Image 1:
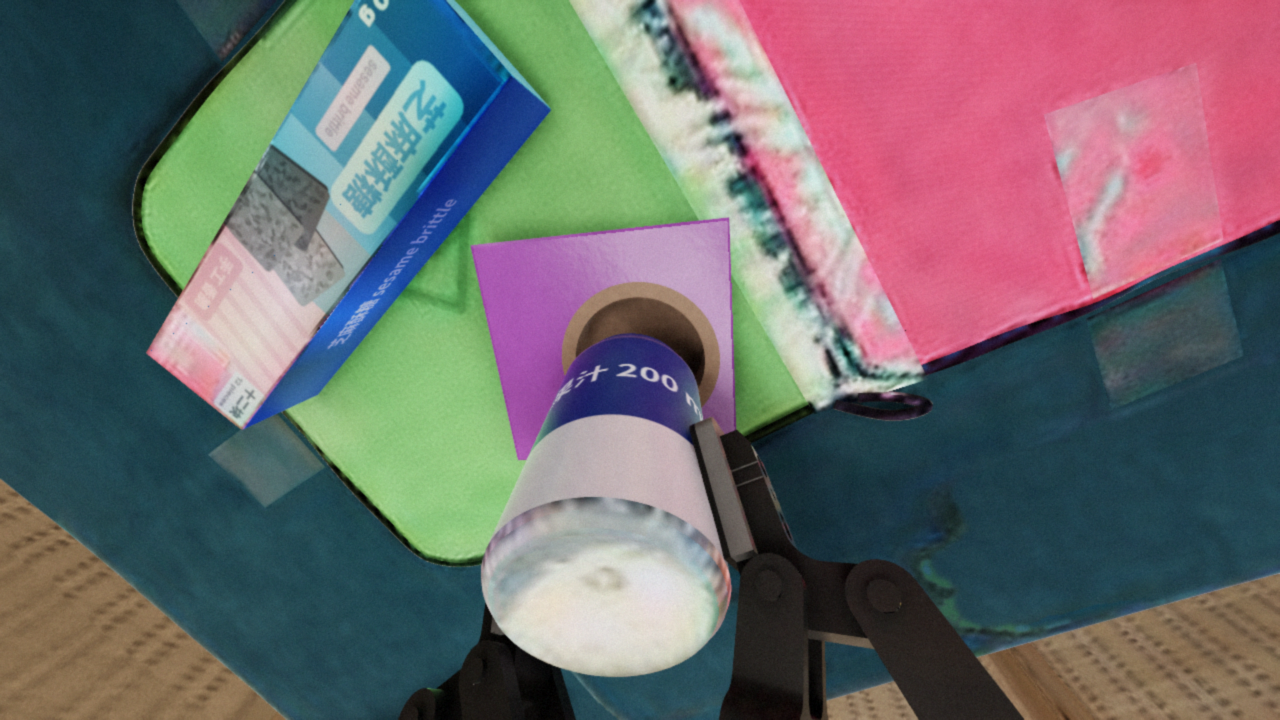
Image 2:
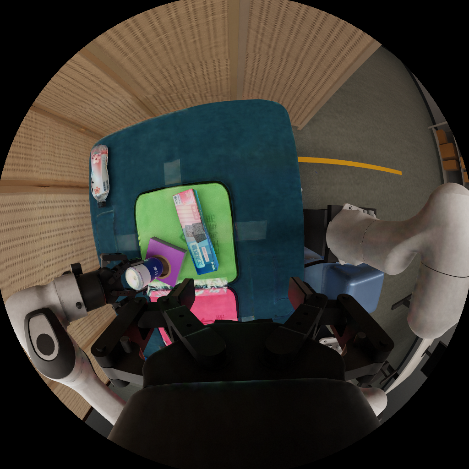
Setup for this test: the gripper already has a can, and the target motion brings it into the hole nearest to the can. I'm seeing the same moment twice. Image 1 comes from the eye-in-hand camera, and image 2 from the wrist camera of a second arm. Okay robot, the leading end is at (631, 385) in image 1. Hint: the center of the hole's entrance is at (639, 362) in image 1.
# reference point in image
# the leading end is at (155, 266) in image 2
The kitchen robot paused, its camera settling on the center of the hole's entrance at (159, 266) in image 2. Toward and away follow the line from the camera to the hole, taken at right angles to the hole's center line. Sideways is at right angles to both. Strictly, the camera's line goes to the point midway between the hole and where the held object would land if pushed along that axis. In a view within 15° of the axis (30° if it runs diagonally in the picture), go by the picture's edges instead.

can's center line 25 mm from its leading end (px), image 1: (627, 417)
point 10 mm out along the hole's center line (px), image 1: (636, 369)
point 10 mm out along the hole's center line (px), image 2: (158, 268)
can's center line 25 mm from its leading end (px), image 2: (150, 269)
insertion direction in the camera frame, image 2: [0.00, -0.15, 0.99]
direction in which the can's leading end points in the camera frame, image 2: [0.13, -0.15, 0.98]
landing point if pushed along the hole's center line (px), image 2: (157, 265)
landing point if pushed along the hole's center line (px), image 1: (634, 377)

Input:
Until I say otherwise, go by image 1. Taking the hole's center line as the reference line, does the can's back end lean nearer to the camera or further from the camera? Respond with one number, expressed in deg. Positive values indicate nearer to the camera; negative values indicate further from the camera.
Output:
-6

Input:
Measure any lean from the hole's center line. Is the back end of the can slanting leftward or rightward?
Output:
It slants rightward.

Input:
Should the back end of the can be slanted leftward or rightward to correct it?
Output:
It should be slanted leftward.

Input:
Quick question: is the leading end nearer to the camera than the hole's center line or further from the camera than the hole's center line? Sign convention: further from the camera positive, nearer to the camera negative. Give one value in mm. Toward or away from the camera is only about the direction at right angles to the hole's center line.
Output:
8

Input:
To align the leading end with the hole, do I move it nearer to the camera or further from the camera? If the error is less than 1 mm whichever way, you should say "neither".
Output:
nearer

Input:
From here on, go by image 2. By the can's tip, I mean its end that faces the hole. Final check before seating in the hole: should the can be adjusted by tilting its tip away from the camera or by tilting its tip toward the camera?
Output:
It should be adjusted by tilting its tip 6° away from the camera.

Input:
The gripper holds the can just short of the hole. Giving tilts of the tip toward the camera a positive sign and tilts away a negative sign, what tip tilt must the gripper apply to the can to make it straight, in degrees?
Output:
-6°

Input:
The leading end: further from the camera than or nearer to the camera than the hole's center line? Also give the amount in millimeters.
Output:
1 mm further
